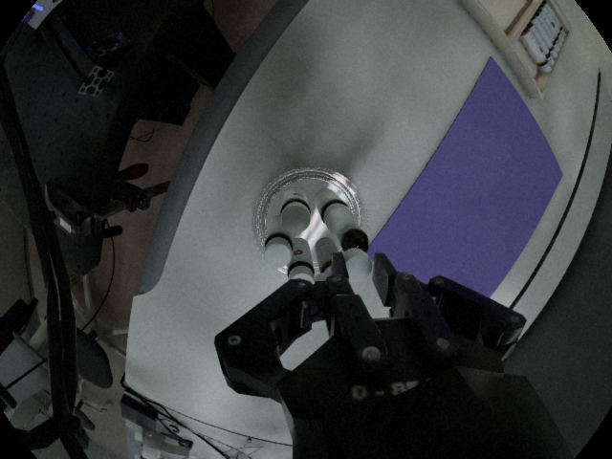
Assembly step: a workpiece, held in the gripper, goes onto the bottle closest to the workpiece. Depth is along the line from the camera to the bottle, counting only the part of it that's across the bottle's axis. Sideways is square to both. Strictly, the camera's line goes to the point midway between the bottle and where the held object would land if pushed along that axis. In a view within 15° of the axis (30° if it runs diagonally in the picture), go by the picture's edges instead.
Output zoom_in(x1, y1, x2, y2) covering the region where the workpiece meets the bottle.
zoom_in(300, 200, 400, 300)
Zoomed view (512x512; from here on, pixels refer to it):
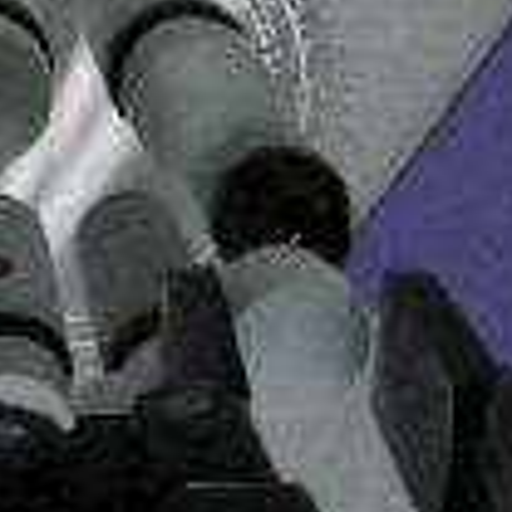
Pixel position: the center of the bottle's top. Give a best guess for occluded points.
x=297, y=243
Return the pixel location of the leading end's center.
x=272, y=311
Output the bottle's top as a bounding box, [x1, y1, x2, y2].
[242, 190, 352, 294]
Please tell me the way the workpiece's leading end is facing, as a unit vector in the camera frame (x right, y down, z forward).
[-0.06, -0.30, 0.95]
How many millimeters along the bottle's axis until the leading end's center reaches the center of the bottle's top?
20.7 mm
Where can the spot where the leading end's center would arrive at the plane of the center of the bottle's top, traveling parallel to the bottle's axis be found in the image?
x=241, y=254
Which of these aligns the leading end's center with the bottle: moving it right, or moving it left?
right
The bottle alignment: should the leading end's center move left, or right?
right
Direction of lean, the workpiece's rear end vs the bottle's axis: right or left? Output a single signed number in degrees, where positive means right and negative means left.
1
